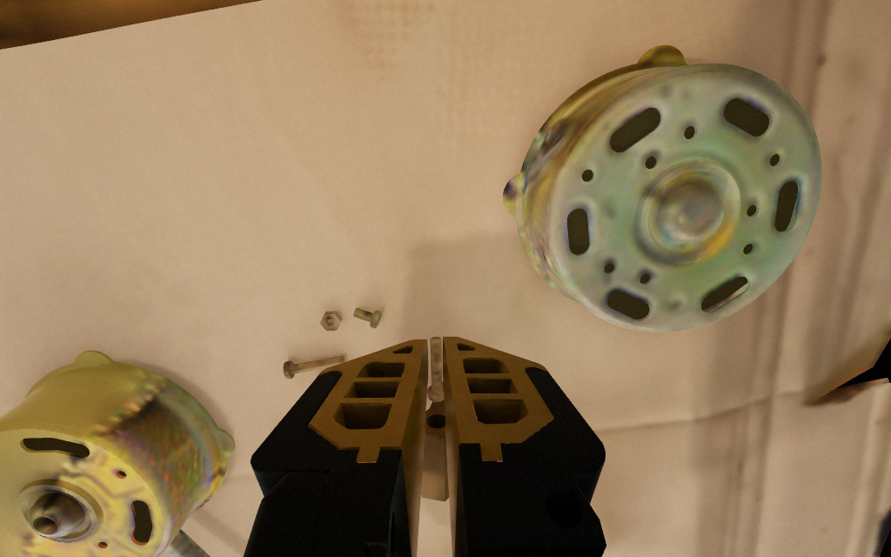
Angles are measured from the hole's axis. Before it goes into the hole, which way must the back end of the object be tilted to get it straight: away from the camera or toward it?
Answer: The back end must be tilted 8° away from the camera.
